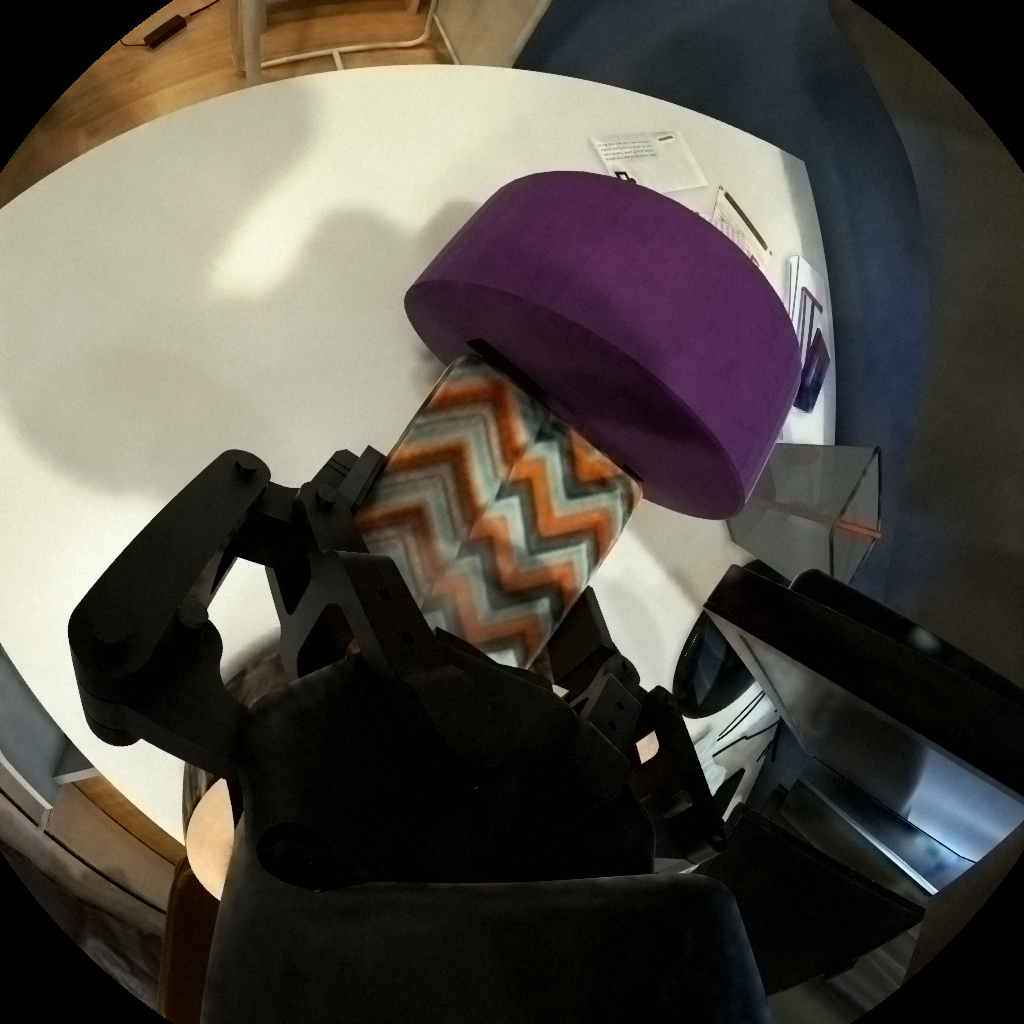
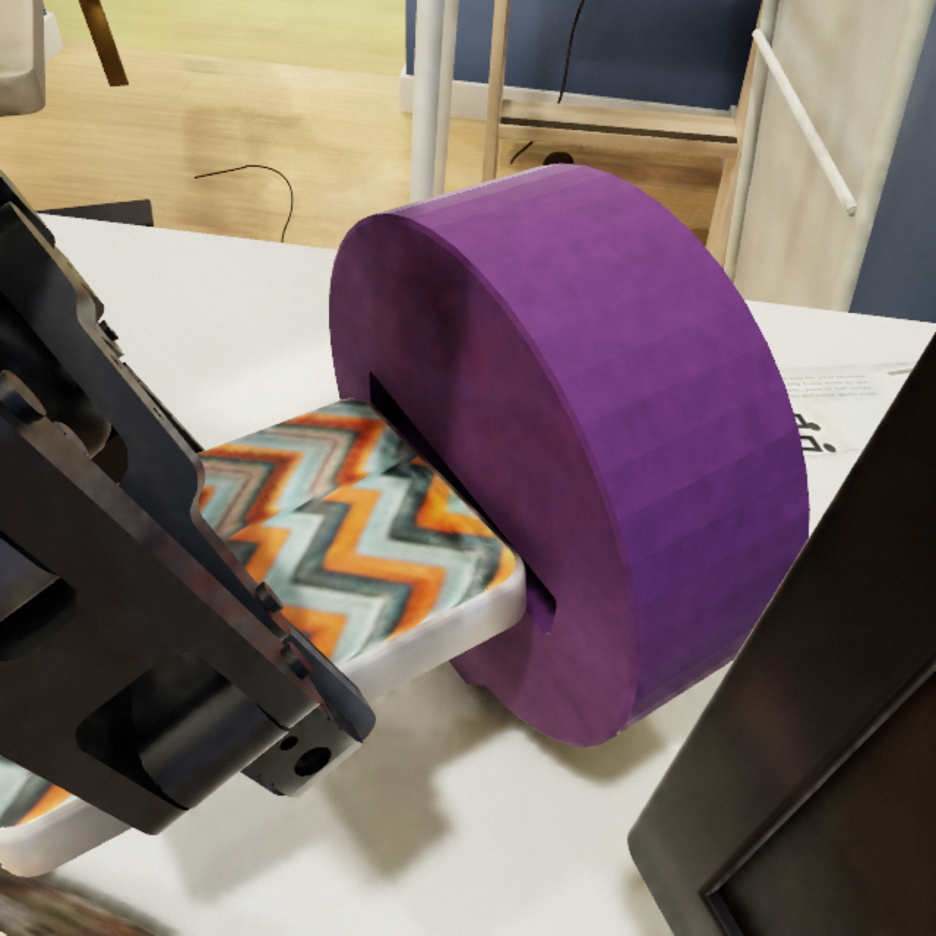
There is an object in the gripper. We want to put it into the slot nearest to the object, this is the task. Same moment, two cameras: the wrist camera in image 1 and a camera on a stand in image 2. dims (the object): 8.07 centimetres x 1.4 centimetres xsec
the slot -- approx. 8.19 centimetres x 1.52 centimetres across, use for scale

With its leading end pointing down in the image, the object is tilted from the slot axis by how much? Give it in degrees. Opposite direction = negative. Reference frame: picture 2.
0
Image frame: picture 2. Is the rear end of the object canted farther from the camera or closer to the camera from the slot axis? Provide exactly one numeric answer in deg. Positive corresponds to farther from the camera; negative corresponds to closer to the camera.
1
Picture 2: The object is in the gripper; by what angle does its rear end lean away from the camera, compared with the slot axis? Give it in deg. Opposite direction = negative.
1
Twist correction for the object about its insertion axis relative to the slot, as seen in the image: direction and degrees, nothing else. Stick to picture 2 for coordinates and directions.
clockwise 11°
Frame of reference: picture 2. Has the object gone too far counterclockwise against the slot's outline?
Yes
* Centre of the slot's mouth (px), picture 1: (564, 416)
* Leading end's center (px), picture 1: (560, 421)
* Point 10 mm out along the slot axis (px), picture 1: (548, 440)
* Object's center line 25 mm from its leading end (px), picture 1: (519, 482)
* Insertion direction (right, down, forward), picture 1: [0.55, -0.84, 0.00]
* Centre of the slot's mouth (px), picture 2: (451, 493)
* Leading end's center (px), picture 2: (440, 490)
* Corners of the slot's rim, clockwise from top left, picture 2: (368, 368), (557, 601), (548, 639), (370, 410)
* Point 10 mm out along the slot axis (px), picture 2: (415, 509)
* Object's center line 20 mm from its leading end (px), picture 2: (364, 523)
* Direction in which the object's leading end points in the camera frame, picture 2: [0.85, -0.37, 0.38]
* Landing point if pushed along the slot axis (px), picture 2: (449, 486)
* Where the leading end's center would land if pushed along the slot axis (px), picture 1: (564, 415)
